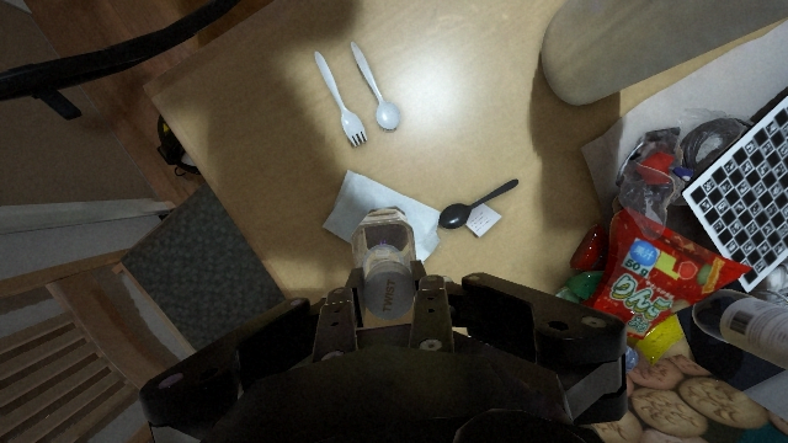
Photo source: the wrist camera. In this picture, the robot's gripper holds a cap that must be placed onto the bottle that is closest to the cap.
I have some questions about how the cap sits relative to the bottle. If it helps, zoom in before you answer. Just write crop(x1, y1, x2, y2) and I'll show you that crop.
crop(320, 200, 450, 330)
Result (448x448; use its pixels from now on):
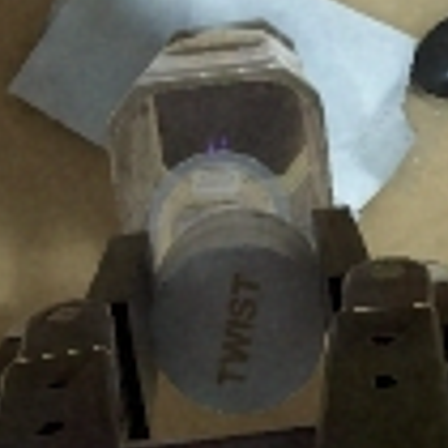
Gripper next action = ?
Tilt the cap's tail end 4 degrees away from the viewer, pivoting on its leading end. Shift the cap 5.1 mm to the left and 1.7 mm toward the viewer. Then push it straight on.
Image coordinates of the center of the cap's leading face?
(240,291)
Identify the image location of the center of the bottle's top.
(216,250)
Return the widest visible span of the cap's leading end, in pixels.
169
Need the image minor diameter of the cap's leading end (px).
163
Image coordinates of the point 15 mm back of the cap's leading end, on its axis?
(240,318)
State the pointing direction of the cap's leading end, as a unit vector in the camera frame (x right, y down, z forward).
[-0.01, -0.07, 1.00]
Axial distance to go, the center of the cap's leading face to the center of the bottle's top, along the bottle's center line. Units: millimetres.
Unclear from this far: roughly 4 to 24 mm. A closer look would settle it.
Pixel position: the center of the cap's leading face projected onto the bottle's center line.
(213,281)
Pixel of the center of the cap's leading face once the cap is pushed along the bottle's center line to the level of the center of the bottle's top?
(240,259)
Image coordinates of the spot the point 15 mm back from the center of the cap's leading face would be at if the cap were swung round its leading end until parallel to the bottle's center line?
(240,324)
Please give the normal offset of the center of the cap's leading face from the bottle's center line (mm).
5.4
